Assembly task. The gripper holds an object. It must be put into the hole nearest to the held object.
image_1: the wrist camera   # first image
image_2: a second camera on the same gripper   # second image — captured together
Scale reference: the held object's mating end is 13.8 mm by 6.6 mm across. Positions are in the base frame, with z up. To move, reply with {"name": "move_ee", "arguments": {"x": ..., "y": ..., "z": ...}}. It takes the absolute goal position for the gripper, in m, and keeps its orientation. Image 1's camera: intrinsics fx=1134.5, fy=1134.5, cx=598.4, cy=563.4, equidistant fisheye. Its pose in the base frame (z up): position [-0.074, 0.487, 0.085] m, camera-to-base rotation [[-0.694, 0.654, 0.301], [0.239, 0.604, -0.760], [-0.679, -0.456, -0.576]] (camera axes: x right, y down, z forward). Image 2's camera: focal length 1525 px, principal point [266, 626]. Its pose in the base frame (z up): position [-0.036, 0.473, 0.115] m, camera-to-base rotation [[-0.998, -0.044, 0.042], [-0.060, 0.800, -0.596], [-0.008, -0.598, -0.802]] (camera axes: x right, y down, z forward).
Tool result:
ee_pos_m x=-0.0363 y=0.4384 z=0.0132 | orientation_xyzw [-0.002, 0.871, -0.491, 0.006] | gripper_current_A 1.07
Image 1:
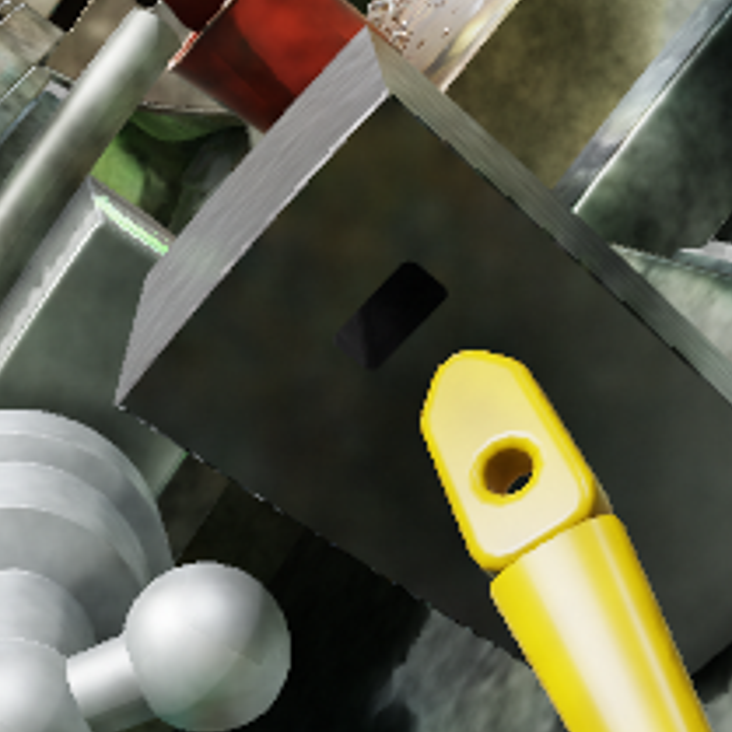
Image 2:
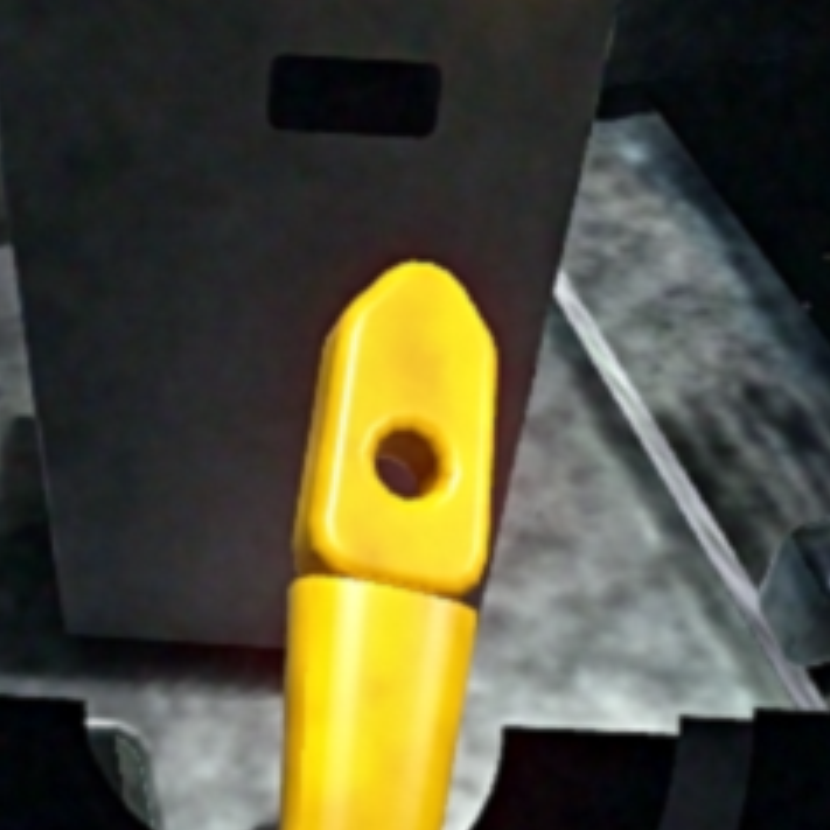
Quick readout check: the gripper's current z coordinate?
0.0132
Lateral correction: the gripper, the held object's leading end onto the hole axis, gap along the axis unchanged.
{"name": "move_ee", "arguments": {"x": -0.0307, "y": 0.4384, "z": 0.0166}}
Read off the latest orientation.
[-0.002, 0.871, -0.491, 0.006]
